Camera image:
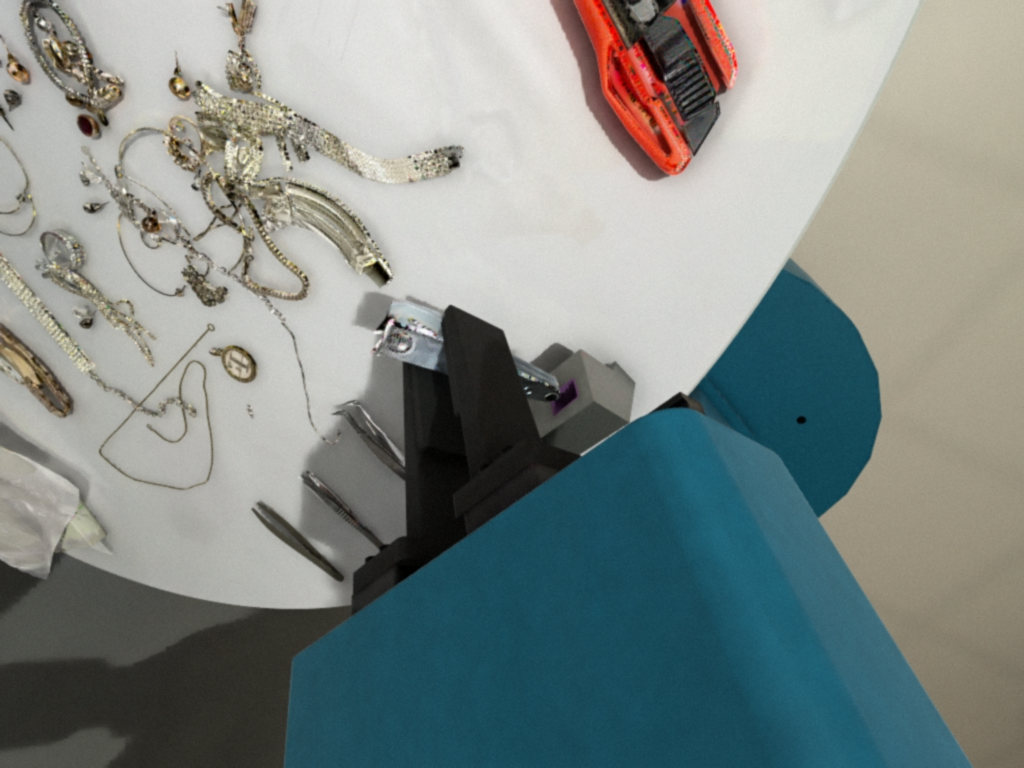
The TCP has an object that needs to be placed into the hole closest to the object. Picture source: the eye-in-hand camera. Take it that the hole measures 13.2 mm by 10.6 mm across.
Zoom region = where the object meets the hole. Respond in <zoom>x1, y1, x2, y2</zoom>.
<zoom>500, 350, 600, 450</zoom>
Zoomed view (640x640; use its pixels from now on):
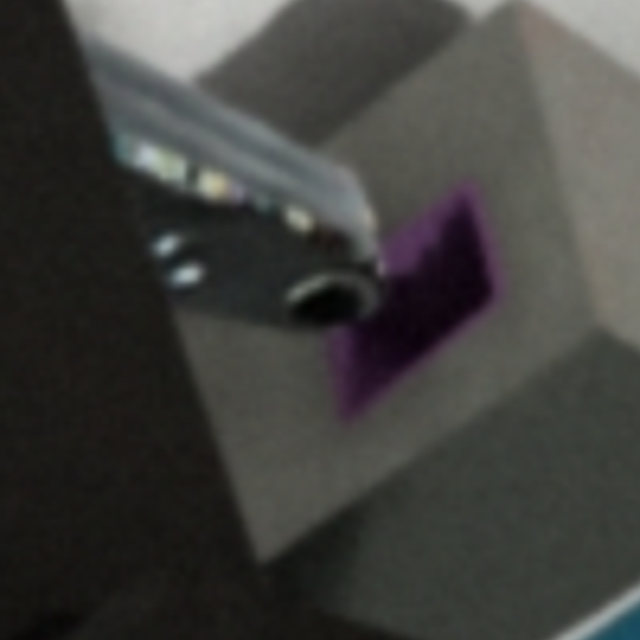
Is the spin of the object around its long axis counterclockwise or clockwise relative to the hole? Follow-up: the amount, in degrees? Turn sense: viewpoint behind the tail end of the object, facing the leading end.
4° clockwise
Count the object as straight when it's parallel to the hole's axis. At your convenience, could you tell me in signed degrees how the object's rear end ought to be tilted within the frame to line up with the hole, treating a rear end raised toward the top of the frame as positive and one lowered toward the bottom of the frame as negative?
+6°
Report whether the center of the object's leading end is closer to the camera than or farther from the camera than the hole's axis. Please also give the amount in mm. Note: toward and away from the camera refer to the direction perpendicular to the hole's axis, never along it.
4.4 mm closer
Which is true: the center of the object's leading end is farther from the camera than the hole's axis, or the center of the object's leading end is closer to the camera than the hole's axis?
Closer
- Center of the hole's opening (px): x=409, y=300
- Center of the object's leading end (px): x=362, y=277
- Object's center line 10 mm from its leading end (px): x=244, y=227
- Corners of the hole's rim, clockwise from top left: x=327, y=294, x=469, y=187, x=497, y=306, x=350, y=412
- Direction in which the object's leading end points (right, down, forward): [0.78, 0.32, 0.54]
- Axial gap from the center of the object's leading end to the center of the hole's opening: 7.7 mm
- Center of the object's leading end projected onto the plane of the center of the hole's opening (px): x=443, y=325
